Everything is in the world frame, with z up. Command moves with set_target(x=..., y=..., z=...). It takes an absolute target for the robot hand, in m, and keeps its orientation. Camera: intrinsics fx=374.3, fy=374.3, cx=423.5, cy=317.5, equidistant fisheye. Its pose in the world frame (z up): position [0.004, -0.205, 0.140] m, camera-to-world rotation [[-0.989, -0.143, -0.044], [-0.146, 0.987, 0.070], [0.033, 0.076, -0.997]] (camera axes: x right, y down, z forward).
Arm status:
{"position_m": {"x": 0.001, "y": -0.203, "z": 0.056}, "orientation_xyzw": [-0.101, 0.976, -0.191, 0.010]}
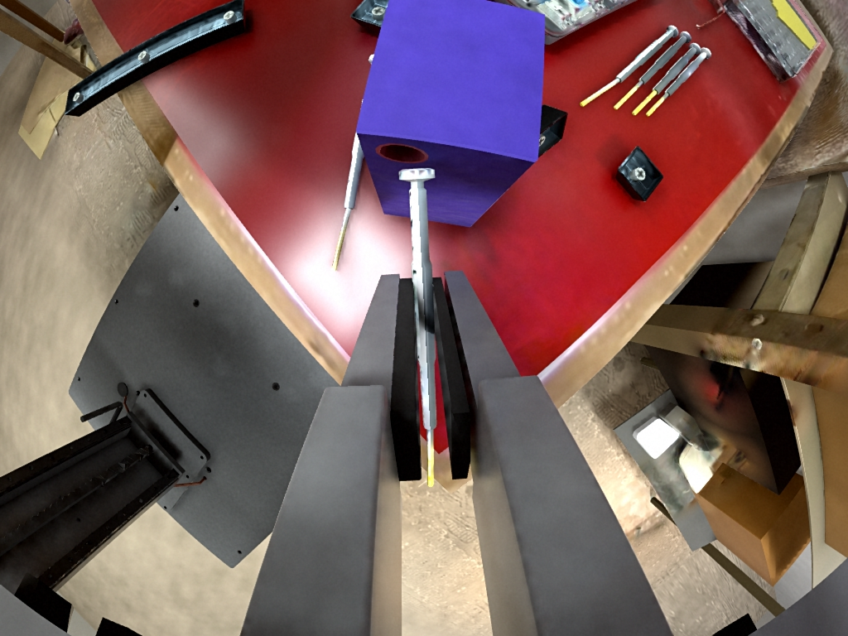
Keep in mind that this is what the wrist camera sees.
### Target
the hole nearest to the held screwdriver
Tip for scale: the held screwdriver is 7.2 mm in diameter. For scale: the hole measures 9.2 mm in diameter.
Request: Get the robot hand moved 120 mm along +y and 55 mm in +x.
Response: set_target(x=0.056, y=-0.083, z=0.056)
